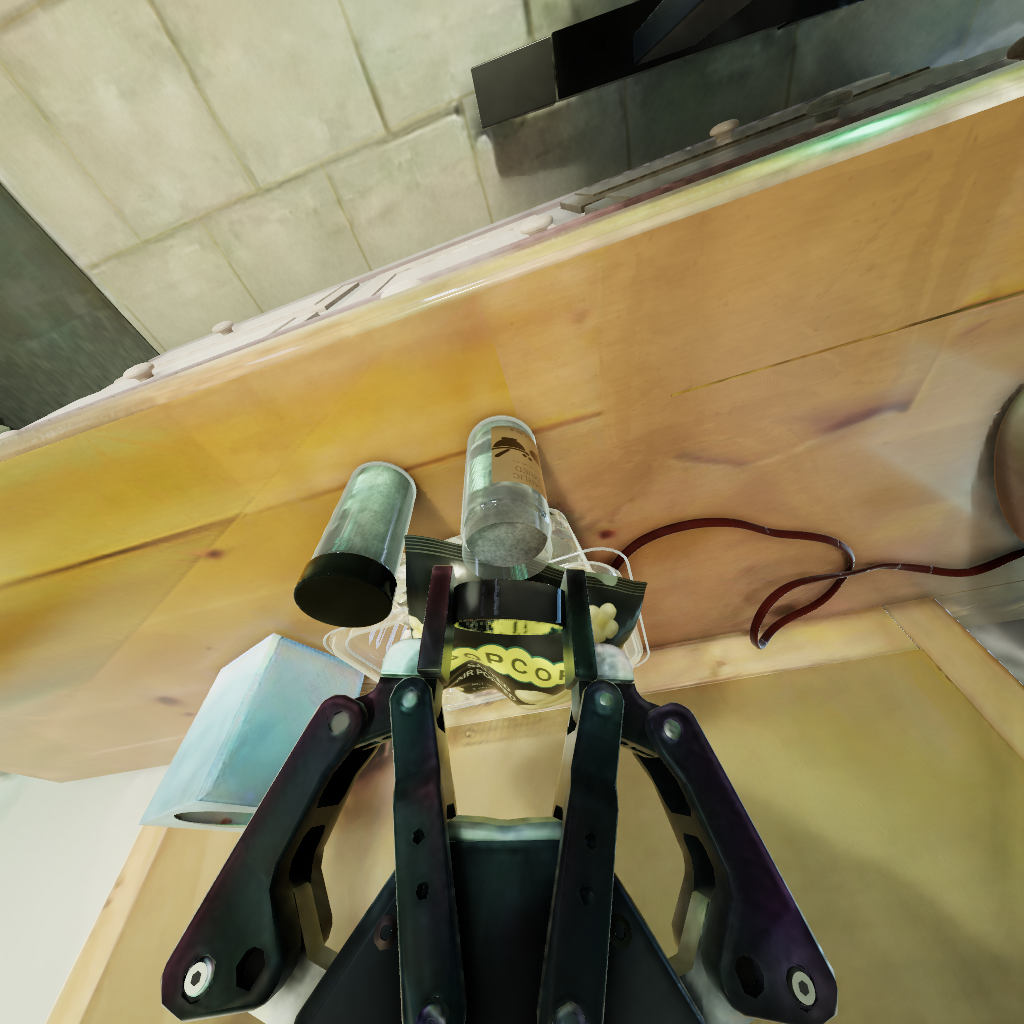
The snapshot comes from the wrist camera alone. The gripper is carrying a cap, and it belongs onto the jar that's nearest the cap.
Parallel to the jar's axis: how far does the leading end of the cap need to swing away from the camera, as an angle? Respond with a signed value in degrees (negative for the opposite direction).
23

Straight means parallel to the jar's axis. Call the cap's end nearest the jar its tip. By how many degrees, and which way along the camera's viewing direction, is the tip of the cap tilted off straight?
23° toward the camera

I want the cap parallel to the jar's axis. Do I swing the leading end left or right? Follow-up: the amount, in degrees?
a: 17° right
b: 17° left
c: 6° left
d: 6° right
c

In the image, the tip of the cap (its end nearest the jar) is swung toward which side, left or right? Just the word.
right

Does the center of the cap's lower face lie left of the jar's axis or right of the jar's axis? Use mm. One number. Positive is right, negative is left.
0.2
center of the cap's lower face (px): (510, 593)
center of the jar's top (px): (506, 540)
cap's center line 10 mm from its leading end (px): (508, 619)
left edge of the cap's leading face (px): (453, 591)
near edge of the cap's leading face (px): (506, 578)
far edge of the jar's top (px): (508, 566)
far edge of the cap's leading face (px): (512, 604)
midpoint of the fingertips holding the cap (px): (509, 574)
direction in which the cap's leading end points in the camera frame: [0.05, -0.90, 0.42]
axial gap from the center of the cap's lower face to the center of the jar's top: 28.3 mm
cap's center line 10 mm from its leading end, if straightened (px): (511, 615)
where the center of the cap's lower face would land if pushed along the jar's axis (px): (507, 541)
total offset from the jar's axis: 0.5 mm
